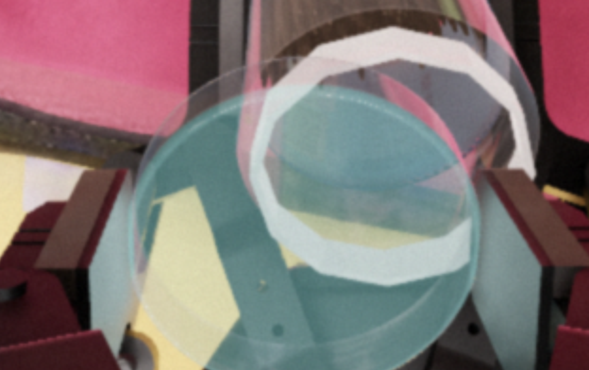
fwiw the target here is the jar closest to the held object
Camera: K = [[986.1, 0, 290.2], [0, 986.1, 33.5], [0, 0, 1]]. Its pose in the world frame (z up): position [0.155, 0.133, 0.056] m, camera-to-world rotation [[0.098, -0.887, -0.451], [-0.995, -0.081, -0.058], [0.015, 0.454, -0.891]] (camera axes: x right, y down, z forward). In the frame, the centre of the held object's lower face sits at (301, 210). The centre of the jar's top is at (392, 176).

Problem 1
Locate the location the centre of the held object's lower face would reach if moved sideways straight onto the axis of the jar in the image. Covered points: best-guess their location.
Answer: (397, 204)

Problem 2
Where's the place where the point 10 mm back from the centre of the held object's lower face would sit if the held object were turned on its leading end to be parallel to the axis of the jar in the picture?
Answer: (303, 249)

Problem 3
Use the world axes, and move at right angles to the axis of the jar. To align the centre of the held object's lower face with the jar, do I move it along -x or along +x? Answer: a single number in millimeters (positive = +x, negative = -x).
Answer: +2.5

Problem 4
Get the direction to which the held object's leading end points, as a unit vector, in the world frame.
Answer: [-0.10, 0.00, -0.99]

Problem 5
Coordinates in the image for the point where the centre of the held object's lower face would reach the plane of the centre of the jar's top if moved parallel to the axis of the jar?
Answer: (300, 182)

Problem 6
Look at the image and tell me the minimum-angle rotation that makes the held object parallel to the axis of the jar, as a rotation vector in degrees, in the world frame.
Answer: [0, -6, 0]

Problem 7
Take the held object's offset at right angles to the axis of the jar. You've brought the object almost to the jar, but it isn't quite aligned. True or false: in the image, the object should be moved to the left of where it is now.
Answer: False

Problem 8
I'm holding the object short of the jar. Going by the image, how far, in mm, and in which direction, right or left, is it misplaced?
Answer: 15.6 mm, left

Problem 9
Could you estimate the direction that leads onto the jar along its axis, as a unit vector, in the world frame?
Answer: [0.00, 0.00, -1.00]

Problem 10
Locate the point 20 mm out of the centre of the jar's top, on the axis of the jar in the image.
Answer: (406, 253)

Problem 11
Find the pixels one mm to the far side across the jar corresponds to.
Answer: 4.8

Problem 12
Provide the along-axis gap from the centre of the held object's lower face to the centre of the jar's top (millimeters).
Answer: 7.7 mm

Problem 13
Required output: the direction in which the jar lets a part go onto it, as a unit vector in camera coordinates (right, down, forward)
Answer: [-0.02, -0.45, 0.89]

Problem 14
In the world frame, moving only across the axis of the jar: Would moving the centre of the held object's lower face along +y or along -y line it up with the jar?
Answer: -y

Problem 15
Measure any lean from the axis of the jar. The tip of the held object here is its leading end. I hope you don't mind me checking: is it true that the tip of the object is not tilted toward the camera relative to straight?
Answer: Yes

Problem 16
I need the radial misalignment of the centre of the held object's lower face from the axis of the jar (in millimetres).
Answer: 15.7 mm
